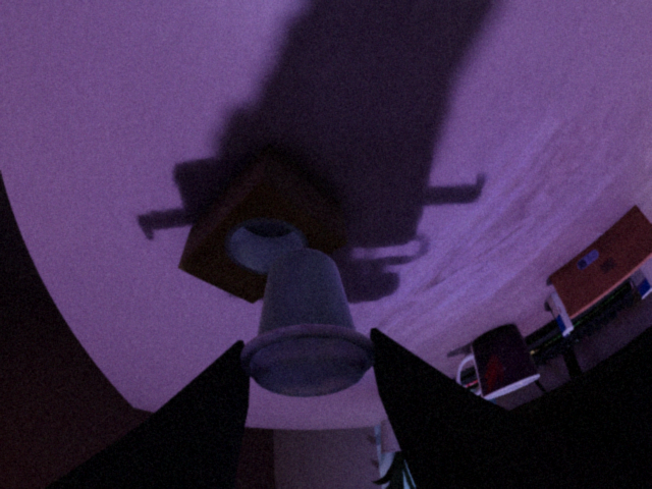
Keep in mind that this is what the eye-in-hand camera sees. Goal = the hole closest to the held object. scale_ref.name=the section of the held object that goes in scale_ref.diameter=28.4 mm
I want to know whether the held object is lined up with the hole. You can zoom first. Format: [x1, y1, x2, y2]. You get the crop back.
[190, 130, 480, 420]
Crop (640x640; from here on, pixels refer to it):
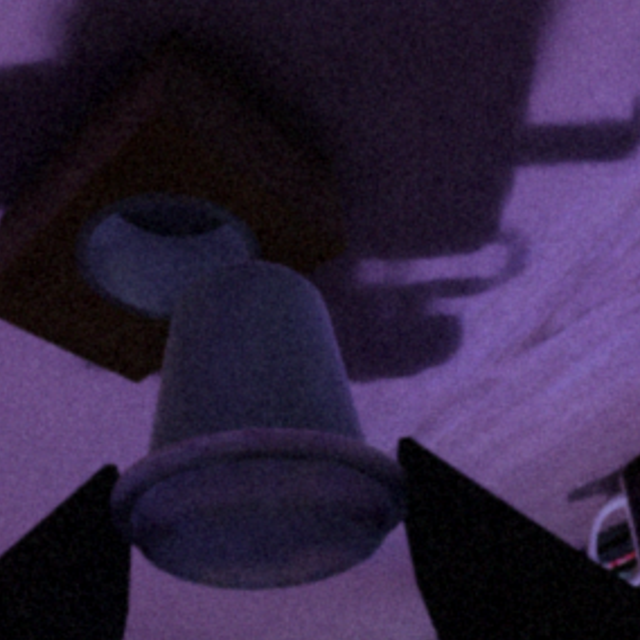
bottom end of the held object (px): (249, 312)
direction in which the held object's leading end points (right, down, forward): [-0.09, -0.65, 0.76]
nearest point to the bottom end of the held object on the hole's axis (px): (162, 338)
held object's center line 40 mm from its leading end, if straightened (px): (259, 554)
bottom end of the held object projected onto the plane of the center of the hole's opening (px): (247, 236)

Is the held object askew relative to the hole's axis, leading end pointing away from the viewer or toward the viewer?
away

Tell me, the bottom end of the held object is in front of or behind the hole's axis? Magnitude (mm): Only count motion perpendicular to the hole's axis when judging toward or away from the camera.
in front, 8.0 mm

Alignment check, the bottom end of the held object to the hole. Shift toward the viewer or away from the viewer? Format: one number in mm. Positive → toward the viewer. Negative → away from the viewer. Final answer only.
-8.0

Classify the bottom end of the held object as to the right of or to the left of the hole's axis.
right

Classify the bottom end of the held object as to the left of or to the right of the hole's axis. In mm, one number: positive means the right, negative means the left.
14.6
